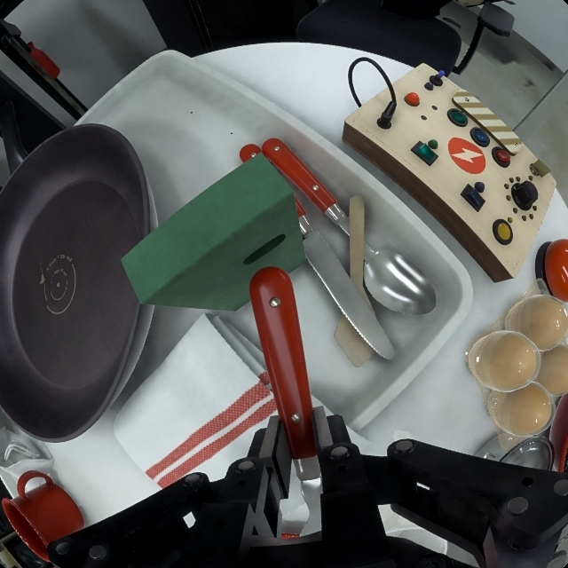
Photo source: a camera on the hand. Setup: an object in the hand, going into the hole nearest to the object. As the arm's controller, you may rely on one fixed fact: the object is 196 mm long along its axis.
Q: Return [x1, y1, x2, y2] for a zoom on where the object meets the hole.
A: [120, 190, 410, 480]
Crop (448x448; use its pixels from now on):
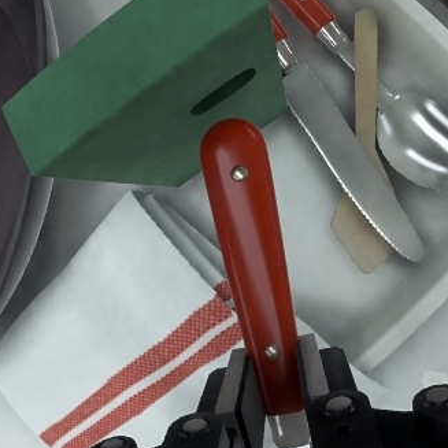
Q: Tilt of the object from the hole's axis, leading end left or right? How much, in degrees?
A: Right, 23°
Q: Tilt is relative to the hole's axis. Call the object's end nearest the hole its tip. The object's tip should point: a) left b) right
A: a
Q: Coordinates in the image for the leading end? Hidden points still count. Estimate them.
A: (227,119)
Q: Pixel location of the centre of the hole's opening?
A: (223,92)
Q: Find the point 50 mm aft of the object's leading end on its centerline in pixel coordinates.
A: (261,291)
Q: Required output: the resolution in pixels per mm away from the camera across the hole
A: 1.0
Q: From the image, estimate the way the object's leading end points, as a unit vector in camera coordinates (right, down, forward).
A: [-0.20, -0.96, 0.19]
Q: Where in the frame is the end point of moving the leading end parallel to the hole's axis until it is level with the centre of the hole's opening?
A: (214,100)
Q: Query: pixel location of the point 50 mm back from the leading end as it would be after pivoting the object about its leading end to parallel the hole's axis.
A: (326,263)
